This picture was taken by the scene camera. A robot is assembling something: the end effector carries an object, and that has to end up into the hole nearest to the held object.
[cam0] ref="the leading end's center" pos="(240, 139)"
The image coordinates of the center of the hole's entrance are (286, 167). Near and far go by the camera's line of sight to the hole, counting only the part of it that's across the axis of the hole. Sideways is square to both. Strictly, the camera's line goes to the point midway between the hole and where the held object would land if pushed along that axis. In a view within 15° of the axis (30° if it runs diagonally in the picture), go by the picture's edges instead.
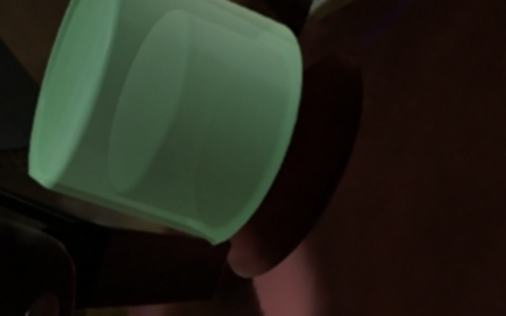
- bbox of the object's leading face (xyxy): [187, 26, 305, 246]
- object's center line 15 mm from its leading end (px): (116, 93)
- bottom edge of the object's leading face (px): (200, 243)
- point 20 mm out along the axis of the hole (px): (129, 94)
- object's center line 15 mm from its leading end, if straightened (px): (118, 82)
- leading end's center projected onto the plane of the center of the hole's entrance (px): (289, 162)
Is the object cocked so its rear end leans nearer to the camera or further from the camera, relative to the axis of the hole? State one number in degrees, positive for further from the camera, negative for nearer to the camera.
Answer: -3
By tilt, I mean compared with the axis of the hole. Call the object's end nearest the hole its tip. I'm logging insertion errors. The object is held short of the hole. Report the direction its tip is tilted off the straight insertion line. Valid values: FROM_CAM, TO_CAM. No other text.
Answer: FROM_CAM
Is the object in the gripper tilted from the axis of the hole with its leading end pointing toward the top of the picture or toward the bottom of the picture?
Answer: up
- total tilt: 5°
